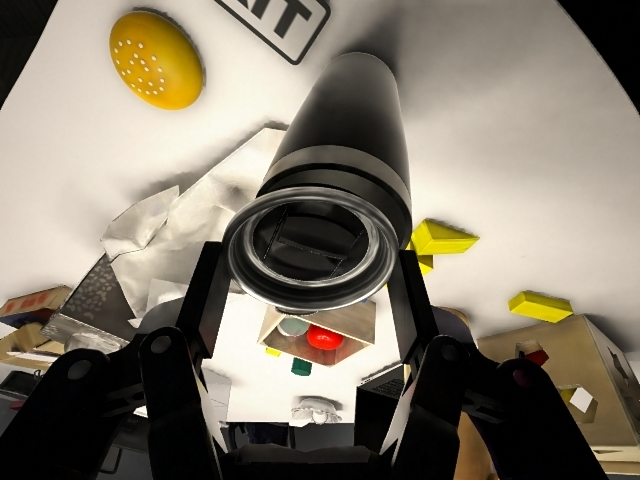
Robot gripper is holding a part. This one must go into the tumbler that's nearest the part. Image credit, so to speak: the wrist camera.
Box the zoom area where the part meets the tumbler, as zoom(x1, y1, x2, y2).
zoom(140, 30, 500, 390)
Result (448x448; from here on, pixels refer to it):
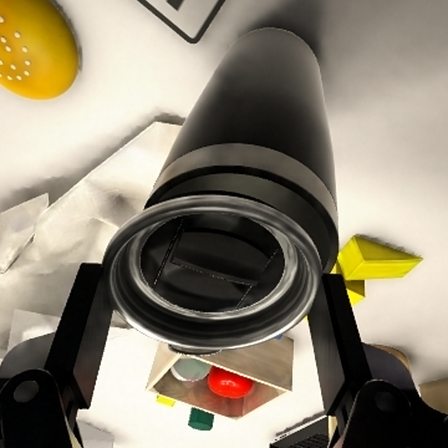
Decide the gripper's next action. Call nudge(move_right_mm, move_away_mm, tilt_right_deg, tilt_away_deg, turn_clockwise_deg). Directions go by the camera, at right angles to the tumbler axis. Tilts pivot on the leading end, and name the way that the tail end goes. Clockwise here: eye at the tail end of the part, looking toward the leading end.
nudge(7.0, -0.5, -9, 5, 0)
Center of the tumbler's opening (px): (236, 249)
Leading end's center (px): (212, 265)
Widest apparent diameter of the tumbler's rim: 183 px
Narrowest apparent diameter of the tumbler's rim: 127 px
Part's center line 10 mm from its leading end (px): (212, 287)
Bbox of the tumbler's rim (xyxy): [148, 173, 330, 302]
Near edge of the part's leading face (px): (225, 187)
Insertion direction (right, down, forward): [0.16, -0.74, 0.65]
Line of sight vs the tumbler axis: 47.3°
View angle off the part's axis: 45.7°
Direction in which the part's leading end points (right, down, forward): [0.00, -0.71, 0.71]
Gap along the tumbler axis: 9.3 mm
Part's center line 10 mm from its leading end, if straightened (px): (207, 288)
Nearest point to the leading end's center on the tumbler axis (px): (232, 268)
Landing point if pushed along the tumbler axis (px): (217, 246)
